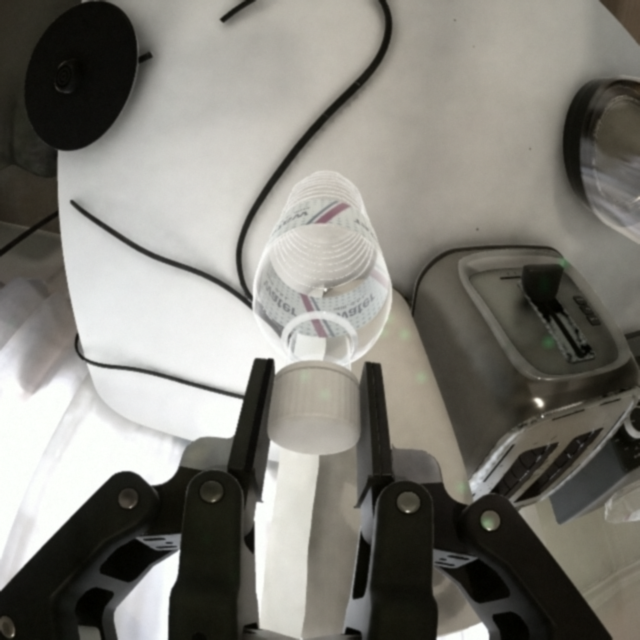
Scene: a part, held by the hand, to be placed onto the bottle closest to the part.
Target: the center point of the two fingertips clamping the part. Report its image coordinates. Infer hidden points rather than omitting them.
(316, 382)
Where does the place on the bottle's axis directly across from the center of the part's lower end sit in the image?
(316, 388)
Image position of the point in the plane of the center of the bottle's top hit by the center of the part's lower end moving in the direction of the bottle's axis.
(316, 376)
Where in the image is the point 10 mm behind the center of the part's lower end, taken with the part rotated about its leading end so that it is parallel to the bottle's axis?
(314, 413)
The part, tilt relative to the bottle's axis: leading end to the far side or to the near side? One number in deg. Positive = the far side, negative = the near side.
-5.0
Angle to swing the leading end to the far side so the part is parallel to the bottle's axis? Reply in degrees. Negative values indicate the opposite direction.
+5.0
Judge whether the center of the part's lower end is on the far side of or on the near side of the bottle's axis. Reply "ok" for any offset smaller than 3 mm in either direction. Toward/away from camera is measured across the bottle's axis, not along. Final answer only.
ok
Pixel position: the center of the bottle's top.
(317, 378)
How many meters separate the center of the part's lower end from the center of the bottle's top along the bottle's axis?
0.0046 m
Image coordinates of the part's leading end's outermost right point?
(358, 389)
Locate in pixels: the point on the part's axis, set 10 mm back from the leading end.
(314, 414)
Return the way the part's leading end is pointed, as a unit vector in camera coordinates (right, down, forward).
[0.03, -0.68, 0.73]
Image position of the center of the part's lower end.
(315, 387)
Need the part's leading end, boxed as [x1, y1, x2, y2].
[272, 360, 358, 409]
